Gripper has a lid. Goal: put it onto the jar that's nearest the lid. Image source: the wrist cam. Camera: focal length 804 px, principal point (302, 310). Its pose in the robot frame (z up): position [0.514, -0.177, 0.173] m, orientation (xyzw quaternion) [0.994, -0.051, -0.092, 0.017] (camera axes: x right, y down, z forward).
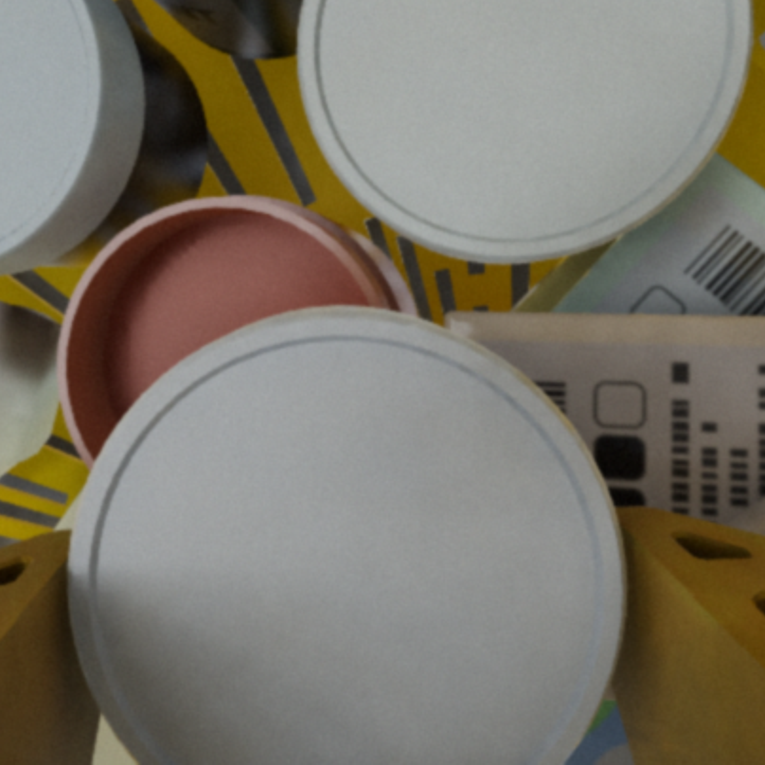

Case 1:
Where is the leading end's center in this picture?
(342, 542)
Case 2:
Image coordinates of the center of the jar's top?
(219, 373)
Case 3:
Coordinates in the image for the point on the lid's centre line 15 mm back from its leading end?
(342, 592)
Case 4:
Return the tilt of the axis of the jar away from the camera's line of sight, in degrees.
18°
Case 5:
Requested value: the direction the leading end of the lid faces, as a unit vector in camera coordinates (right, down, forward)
[0.05, -0.04, 1.00]
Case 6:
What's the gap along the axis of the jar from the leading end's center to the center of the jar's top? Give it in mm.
16.2 mm
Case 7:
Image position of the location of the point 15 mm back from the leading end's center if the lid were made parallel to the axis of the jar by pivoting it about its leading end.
(321, 593)
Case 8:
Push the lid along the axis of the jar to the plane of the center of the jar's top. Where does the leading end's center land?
(358, 502)
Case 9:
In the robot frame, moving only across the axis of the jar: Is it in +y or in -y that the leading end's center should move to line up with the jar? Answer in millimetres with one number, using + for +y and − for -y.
19.0
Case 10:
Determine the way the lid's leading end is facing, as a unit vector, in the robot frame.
[-0.13, 0.01, -0.99]
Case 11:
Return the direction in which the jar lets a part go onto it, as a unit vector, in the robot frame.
[0.00, 0.00, -1.00]
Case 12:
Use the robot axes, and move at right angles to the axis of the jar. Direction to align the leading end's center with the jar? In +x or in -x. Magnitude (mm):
-x, 17.3 mm
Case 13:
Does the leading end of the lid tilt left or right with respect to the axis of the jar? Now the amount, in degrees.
left, 8°
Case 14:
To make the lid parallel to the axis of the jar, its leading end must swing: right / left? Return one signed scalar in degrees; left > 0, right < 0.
-8
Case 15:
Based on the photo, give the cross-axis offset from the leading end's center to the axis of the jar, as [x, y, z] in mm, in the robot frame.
[-17.3, 19.0, 0.0]
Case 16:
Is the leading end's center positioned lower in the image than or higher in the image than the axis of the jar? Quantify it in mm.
lower, 17.1 mm
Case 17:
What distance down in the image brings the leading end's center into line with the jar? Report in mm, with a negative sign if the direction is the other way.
-17.1
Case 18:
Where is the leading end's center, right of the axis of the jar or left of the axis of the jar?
right
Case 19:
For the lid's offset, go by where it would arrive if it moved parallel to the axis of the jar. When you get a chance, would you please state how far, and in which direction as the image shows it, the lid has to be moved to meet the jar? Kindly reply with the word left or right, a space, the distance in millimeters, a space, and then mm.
left 19.2 mm
